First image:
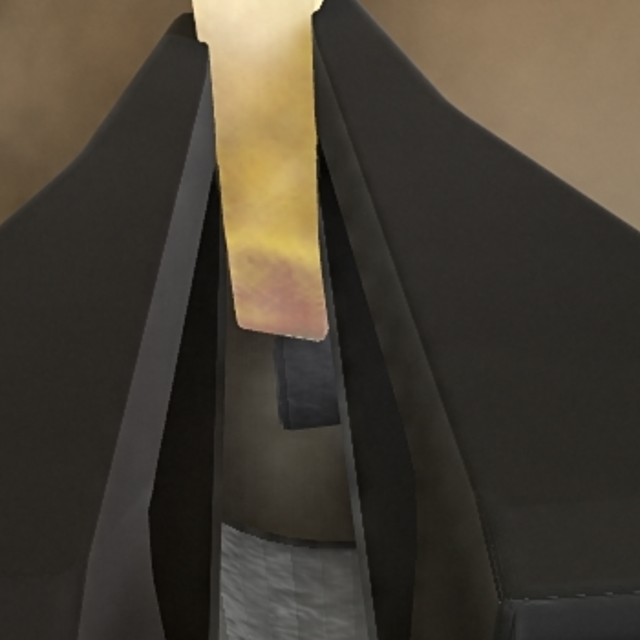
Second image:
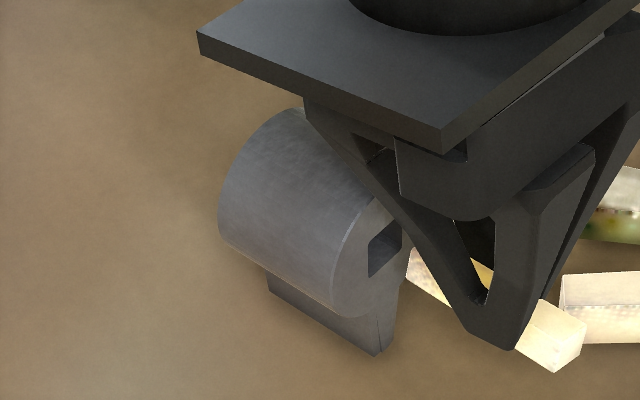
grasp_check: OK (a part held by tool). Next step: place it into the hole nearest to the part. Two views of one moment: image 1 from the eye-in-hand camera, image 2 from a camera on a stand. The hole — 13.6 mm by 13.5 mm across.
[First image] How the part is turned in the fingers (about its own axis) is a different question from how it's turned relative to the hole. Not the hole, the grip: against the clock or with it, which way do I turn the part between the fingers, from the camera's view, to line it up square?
against
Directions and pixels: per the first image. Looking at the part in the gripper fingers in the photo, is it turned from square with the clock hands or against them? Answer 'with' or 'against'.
with
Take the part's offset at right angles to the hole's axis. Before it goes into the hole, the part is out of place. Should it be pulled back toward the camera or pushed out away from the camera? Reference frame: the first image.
Pulled back
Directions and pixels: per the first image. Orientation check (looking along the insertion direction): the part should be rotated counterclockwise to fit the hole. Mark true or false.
True
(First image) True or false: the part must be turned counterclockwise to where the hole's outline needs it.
True
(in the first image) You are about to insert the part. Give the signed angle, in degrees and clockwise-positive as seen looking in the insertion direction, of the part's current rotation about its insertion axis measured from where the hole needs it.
+13.1°
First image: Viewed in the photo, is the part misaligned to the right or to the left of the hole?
Left
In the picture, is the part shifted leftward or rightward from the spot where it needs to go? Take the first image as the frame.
It's shifted leftward.
